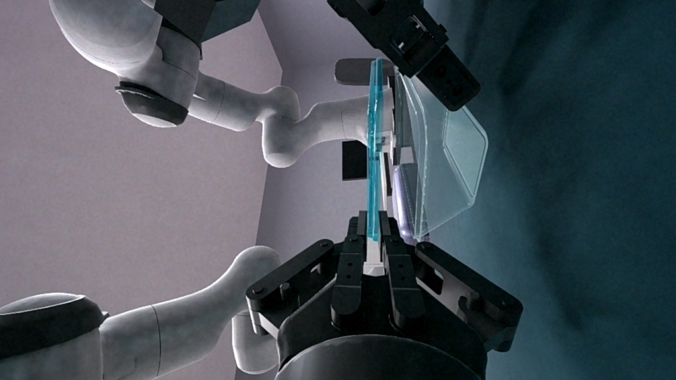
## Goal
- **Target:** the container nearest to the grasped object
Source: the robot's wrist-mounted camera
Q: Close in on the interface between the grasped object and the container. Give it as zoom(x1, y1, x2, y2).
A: zoom(200, 0, 570, 370)
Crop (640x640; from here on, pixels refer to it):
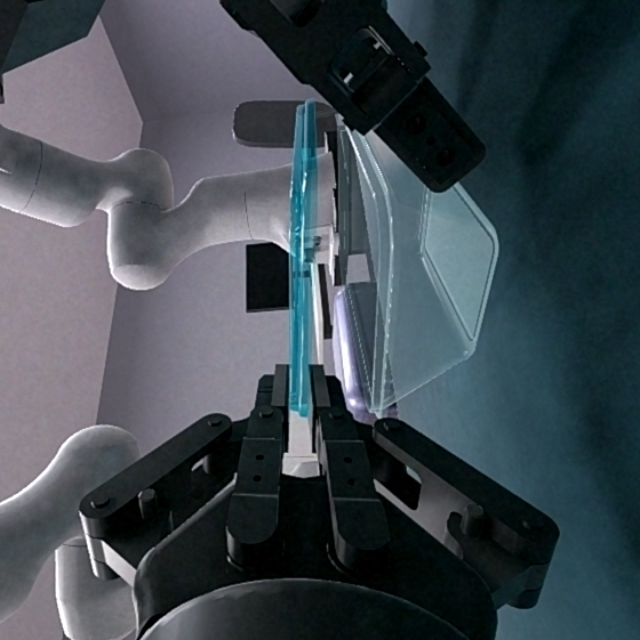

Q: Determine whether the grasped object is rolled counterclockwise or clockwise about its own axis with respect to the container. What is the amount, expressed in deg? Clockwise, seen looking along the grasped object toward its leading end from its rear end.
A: counterclockwise, 1 deg

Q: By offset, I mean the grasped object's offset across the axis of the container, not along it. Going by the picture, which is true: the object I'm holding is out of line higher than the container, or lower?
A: higher
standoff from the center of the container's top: 21.3 mm

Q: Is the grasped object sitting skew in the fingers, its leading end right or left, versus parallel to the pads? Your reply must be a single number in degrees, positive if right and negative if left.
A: 88
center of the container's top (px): (353, 253)

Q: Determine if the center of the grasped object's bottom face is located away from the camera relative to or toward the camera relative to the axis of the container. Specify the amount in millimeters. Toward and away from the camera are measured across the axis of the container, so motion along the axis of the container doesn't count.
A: Unclear from this view: somewhere between 10.0 mm toward and 11.0 mm away. I'd look again from closer, or from another side.

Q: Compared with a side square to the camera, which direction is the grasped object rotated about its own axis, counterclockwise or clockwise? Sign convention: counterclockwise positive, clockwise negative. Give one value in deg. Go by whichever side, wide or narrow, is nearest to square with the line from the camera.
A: -29
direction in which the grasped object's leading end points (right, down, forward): [0.99, 0.02, -0.14]
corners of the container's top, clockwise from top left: (337, 102), (383, 214), (371, 430), (340, 270)
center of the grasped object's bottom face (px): (311, 253)
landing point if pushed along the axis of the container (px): (354, 248)
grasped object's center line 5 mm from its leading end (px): (301, 253)
